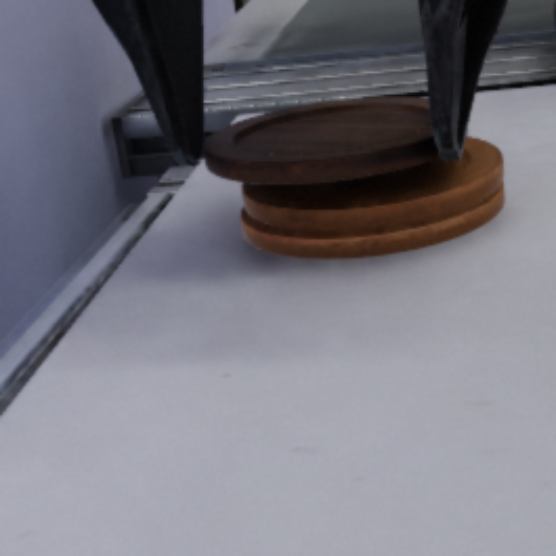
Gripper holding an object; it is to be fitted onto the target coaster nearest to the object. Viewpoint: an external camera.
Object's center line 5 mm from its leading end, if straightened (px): (334, 134)
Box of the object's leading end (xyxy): [205, 116, 467, 185]
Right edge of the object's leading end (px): (467, 132)
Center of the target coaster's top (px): (370, 168)
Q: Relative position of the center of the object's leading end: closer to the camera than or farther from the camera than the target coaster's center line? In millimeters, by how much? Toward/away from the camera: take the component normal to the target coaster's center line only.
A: Can't tell exactly from this view: somewhere between 6 mm closer and 5 mm farther. A closer look or another angle would help.
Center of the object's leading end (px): (336, 148)
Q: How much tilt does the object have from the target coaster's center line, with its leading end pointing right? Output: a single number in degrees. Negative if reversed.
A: 0
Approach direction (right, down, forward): [0.13, 0.91, 0.39]
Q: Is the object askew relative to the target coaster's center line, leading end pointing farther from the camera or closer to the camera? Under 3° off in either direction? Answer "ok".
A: ok
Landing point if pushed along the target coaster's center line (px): (339, 170)
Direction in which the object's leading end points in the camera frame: [0.12, 0.92, 0.37]
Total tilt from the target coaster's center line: 1°
